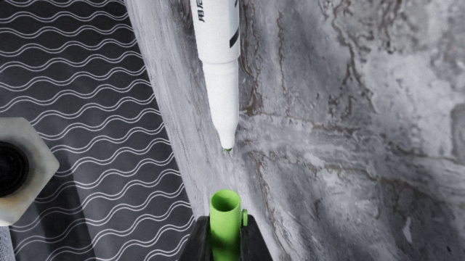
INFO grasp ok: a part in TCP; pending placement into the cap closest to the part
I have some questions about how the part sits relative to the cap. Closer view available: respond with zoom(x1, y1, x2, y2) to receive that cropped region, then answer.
zoom(110, 41, 330, 261)
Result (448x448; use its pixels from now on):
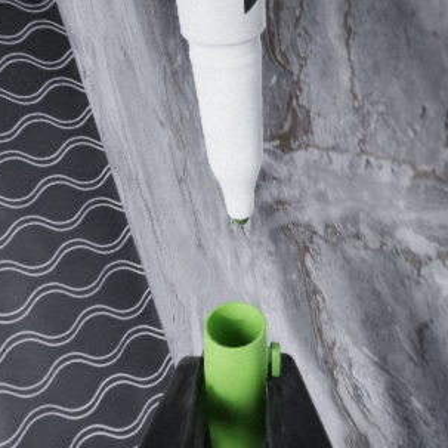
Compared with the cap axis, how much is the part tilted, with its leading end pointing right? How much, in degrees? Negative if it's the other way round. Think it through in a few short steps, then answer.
Leading end at (241, 223)
30 mm back along its center line: (225, 47)
If it were straight, that would be at (238, 36)
The difference has a component of 13.5 px left
At about 7.99 px/mm, that's 13.5 / 7.99 = 1.7 mm
Its tail end leans asin(1.7 / 30) = 3° that way, so its leading end points right
So: 3
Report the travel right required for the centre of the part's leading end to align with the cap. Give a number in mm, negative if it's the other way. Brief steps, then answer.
Leading end at (241, 223), cap at (235, 324)
Gap along the axis ≈ 18.5 mm
Pushed straight in, it lands at (243, 304)
Its miss has a component of 8.6 px right
Scale that way ≈ 5.57 px/mm
Offset = 8.6 / 5.57 = 1.5 mm
So: -1.5
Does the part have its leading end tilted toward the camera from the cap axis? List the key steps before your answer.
If it were straight, the part would be seen about 53° from end-on
It's seen about 46° from end-on
Its tail end leans 53 - 46 = 7° toward the camera, so its leading end points away from the camera
So: No
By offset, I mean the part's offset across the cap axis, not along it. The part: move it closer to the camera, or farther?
Closer
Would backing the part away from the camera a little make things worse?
Yes
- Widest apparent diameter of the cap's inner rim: 55 px
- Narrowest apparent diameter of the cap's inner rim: 43 px
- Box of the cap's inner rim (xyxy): [207, 304, 262, 346]
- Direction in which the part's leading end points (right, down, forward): [0.06, 0.77, 0.63]
